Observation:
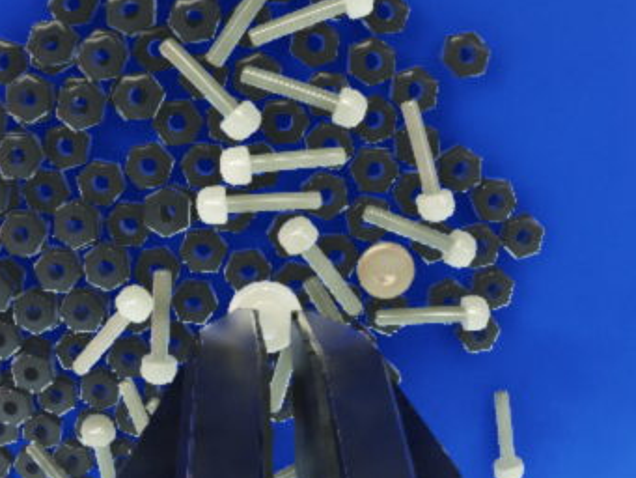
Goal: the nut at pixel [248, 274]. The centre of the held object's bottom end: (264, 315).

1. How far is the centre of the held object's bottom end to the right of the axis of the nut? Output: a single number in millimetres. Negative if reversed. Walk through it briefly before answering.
Leading end at (264, 315), nut at (248, 274)
Gap along the axis ≈ 12.7 mm
Pushed straight on, it lands at (261, 290)
Its miss has a component of 11.3 px to the right
Scale that way ≈ 5.78 px/mm
Offset = 11.3 / 5.78 = 2.0 mm
Answer: 2.0
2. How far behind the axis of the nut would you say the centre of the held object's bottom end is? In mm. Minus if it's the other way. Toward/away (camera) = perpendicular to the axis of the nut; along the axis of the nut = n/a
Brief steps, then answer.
Leading end at (264, 315), nut at (248, 274)
Gap along the axis ≈ 12.7 mm
Pushed straight on, it lands at (261, 290)
Its miss has a component of 17.8 px away from the viewer
Scale that way ≈ 5.5 px/mm
Offset = 17.8 / 5.5 = 3.2 mm
Answer: 3.2
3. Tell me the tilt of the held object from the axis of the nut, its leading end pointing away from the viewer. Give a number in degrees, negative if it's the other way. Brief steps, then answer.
Leading end at (264, 315)
10 mm back along its center line: (269, 342)
If it were straight, that would be at (267, 339)
The difference has a component of 3.5 px away from the viewer
At about 6.41 px/mm, that's 3.5 / 6.41 = 0.5 mm
Its rear end leans asin(0.5 / 10) = 3° that way, so its leading end points toward the viewer
Answer: -3
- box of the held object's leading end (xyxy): [227, 280, 301, 348]
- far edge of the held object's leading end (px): (267, 348)
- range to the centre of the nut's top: 12.3 cm
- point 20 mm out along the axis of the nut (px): (251, 313)
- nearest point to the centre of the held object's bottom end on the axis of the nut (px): (250, 297)
